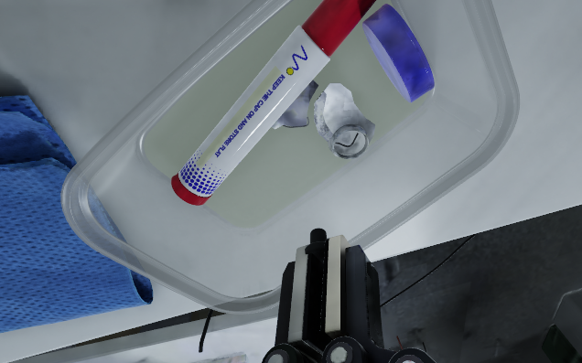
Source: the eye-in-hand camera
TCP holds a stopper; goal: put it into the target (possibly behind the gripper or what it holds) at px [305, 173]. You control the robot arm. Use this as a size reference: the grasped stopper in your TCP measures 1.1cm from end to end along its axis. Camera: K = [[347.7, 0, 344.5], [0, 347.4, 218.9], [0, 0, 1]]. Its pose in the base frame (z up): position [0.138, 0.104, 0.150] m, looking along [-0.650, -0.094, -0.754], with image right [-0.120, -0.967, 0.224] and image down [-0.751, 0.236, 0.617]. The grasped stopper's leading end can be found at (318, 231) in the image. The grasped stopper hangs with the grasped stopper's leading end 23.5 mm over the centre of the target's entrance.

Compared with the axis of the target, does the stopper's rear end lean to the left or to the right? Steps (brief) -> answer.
Leading end at (318, 231)
10 mm back along its center line: (319, 254)
If it were straight, that would be at (322, 250)
The difference has a component of 4.5 px to the left
At about 2.84 px/mm, that's 4.5 / 2.84 = 1.6 mm
Its rear end leans asin(1.6 / 10) = 9° that way, so its leading end points to the right
Final answer: Left
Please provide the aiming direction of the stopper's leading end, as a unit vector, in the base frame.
[0.20, -0.15, -0.97]
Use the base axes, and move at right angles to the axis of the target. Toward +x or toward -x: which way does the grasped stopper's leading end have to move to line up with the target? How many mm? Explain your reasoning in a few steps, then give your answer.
Move to the right ≈ 1.2 mm, along [0.02, -1.00, 0.00]
Move further from the camera ≈ -11.5 mm, along [-1.00, -0.02, 0.00]
x: 1.2 × 0.02 + -11.5 × -1.0 = 11.5 mm
Final answer: +x, 11.5 mm
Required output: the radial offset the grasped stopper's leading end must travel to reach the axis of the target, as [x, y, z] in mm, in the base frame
[11.5, -0.9, 0.0]
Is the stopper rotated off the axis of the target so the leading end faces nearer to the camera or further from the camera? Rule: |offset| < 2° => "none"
Nearer
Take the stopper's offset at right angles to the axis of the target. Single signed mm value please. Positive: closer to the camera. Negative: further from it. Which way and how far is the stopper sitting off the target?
-11.5
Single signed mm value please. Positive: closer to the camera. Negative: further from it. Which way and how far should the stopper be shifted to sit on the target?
11.5
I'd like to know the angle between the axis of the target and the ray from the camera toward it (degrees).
32°
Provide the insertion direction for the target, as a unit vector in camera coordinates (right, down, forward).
[-0.22, -0.62, 0.75]
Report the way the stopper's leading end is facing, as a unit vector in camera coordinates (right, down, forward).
[-0.09, -0.78, 0.62]
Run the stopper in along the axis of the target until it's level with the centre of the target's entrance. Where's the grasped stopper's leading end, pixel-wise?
(308, 196)
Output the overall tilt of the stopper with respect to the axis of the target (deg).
15°
